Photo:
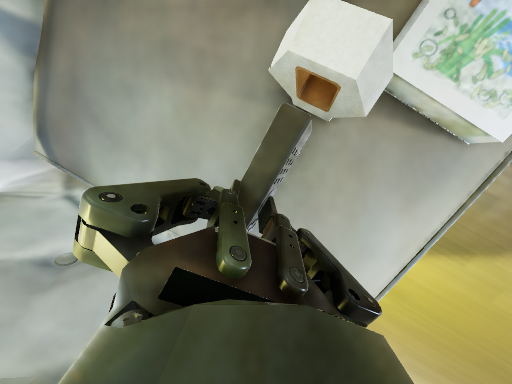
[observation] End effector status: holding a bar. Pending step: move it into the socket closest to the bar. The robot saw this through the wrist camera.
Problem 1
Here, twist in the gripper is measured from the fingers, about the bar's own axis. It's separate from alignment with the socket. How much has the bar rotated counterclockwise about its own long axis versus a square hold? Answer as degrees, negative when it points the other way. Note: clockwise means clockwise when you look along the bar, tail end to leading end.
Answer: 24.9
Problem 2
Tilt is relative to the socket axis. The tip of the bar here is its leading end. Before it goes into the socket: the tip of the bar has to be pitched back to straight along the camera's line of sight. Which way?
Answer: Away from the lens
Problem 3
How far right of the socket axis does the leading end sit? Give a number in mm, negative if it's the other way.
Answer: -1.1
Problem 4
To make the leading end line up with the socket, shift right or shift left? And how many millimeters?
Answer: 1.1 mm right
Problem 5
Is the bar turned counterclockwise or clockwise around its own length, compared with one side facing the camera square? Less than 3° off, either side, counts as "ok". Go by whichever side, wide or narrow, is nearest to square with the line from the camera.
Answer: counterclockwise
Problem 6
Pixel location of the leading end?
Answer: (300, 116)
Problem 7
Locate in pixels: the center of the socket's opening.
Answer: (314, 93)
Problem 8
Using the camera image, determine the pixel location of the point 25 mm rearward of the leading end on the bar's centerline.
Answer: (284, 143)
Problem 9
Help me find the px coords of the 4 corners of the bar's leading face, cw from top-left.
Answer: (283, 100), (312, 114), (313, 128), (291, 117)
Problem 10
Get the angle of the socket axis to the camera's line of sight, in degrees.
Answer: 69.9
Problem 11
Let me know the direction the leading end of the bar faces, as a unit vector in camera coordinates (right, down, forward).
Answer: [0.47, -0.83, -0.29]
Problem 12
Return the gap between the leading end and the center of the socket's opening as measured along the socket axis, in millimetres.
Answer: 20.1
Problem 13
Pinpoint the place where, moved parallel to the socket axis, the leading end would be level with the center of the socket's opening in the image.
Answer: (313, 92)
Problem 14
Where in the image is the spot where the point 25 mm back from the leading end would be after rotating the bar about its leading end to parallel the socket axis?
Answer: (285, 143)
